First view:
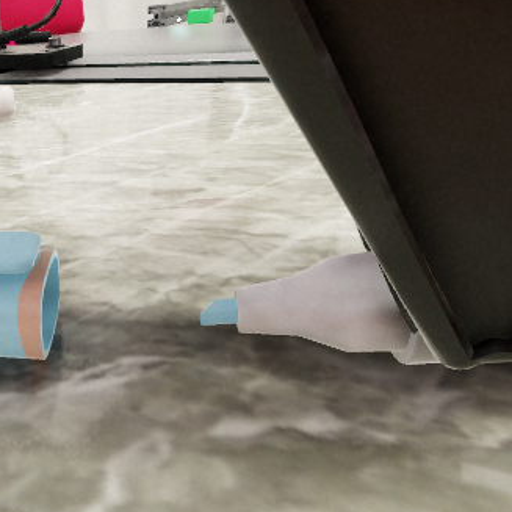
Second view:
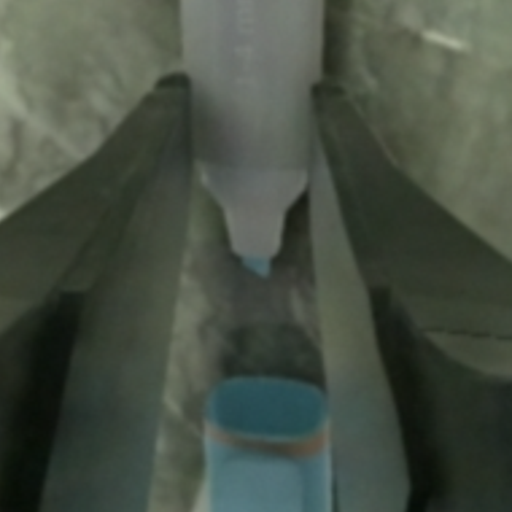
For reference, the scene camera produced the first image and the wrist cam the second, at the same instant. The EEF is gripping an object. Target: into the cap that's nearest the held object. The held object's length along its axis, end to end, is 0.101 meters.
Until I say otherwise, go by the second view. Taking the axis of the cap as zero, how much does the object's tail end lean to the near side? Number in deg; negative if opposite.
10

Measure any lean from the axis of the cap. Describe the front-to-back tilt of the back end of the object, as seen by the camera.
Leaning toward the camera
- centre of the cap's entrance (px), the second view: (266, 407)
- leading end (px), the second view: (260, 272)
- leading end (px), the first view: (199, 315)

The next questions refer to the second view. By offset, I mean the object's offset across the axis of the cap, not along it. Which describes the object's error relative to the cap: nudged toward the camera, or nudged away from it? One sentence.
It's nudged away from the camera.

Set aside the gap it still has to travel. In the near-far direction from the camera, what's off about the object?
It's too far from the camera.
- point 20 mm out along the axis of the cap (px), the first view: (166, 305)
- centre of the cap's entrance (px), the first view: (51, 302)
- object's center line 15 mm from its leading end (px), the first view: (296, 308)
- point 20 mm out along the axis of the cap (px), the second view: (263, 309)

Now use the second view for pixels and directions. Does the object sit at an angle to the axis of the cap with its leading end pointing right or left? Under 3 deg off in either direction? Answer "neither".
neither
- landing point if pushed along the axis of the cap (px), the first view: (52, 311)
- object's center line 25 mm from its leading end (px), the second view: (259, 157)
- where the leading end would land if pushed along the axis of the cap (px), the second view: (265, 398)

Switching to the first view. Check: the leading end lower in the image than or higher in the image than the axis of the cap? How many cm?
0.16 cm lower

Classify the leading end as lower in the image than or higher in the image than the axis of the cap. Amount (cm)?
0.16 cm lower
